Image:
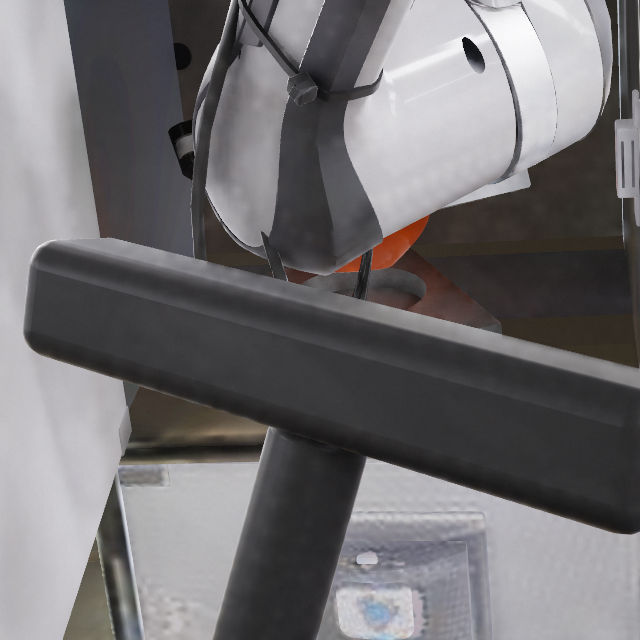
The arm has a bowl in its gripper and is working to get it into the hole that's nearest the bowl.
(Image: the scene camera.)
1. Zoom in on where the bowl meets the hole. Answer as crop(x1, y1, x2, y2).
crop(210, 160, 460, 410)
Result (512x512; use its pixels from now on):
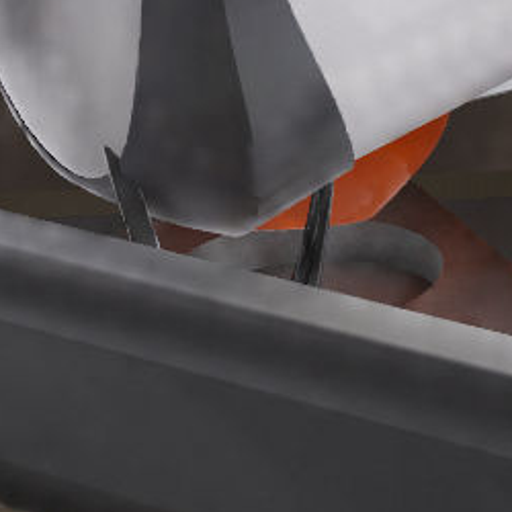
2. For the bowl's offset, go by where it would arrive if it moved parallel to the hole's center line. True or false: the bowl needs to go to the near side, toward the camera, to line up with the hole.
True
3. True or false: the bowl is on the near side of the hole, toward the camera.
False
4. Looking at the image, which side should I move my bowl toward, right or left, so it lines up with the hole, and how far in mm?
Right, 2 mm
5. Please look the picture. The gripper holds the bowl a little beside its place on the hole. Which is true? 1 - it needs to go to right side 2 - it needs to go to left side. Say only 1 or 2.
1
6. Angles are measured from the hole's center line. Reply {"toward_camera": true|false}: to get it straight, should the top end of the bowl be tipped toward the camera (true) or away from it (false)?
{"toward_camera": true}
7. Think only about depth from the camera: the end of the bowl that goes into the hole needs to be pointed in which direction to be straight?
Away from the camera
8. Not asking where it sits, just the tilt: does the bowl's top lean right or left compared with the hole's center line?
right
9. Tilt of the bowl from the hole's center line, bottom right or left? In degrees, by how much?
left, 2 degrees
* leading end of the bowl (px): (291, 220)
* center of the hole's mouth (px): (303, 272)
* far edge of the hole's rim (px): (298, 220)
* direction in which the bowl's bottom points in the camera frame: [0.06, 0.99, 0.14]
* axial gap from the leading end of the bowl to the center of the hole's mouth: 12 mm
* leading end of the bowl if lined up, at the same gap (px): (299, 234)
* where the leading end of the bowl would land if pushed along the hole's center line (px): (295, 258)
